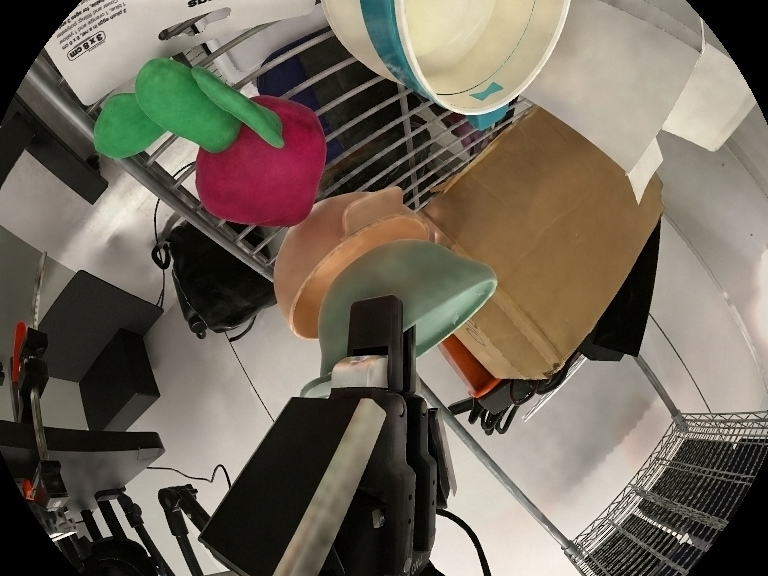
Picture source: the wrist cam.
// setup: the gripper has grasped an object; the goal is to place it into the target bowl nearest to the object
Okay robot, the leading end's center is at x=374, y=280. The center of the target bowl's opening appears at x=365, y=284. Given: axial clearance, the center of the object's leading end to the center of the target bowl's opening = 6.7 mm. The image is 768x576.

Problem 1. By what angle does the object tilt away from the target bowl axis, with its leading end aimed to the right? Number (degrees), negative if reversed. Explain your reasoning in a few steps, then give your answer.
Leading end at x=374, y=280
50 mm back along its center line: x=418, y=343
If it were straight, that would be at x=424, y=338
The difference has a component of 8.0 px to the left
At about 1.66 px/mm, that's 8.0 / 1.66 = 4.8 mm
Its rear end leans asin(4.8 / 50) = 6° that way, so its leading end points to the right
Answer: 6
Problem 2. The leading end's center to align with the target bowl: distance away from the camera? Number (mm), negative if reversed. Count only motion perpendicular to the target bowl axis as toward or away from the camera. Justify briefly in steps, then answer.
Leading end at x=374, y=280, target bowl at x=365, y=284
Gap along the axis ≈ 6.7 mm
Pushed straight in, it lands at x=368, y=273
Its miss has a component of 6.7 px nearer to the camera
Scale that way ≈ 0.6 px/mm
Offset = 6.7 / 0.6 = 11.2 mm
Answer: 11.2
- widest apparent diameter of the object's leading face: 120 px
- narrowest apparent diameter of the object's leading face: 49 px
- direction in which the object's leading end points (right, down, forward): [-0.54, -0.76, 0.36]
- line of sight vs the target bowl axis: 67 deg
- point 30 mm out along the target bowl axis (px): x=392, y=316
